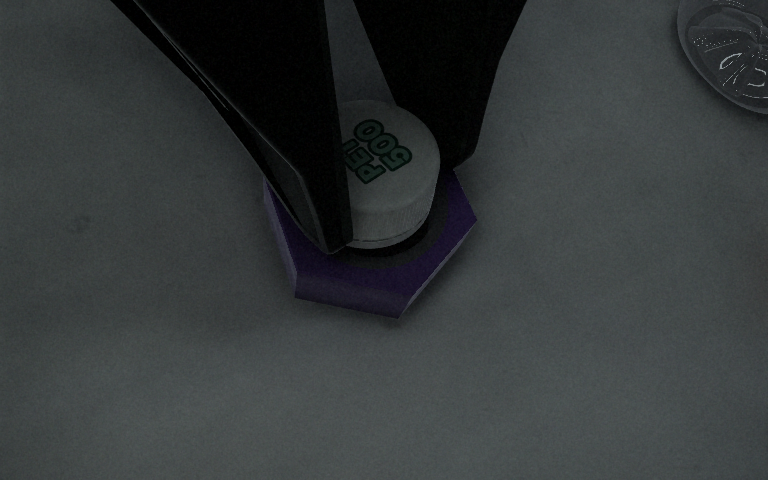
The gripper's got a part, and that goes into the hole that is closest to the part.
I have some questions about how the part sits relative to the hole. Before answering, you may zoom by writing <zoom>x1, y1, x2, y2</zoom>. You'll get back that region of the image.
<zoom>280, 70, 530, 320</zoom>
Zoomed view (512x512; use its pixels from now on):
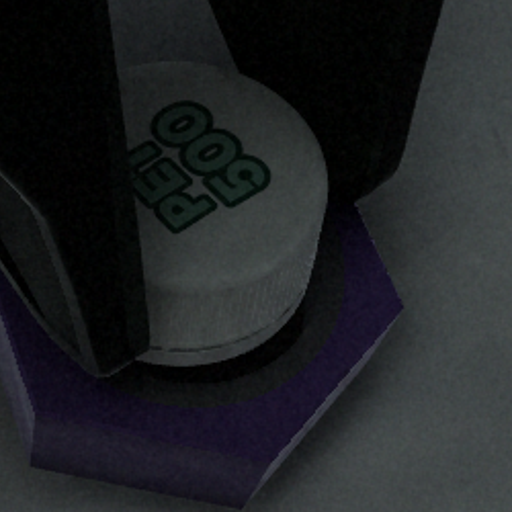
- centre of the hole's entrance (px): [188, 257]
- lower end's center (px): [176, 248]
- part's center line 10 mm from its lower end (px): [182, 193]
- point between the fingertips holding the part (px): [154, 200]
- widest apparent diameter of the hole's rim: 273 px
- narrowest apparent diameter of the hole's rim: 238 px
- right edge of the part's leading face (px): [308, 279]
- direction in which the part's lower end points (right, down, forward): [-0.09, 0.51, 0.86]
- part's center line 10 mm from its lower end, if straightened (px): [189, 203]
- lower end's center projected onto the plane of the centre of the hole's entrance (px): [171, 264]
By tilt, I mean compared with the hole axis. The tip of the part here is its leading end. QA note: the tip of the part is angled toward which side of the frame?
Right
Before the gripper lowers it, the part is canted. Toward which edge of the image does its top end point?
Left
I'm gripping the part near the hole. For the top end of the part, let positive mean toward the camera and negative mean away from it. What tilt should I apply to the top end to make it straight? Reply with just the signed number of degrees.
5
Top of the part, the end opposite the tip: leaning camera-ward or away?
Away
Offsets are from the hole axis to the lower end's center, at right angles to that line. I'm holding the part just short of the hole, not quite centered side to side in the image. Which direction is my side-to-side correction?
Rightward.
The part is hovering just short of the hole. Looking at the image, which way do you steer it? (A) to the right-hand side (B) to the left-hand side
A
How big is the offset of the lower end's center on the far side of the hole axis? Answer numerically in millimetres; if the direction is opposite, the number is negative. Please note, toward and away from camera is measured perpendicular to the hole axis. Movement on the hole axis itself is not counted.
-1
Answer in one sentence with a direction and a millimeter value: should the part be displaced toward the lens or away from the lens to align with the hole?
It should be displaced 1 mm away from the lens.
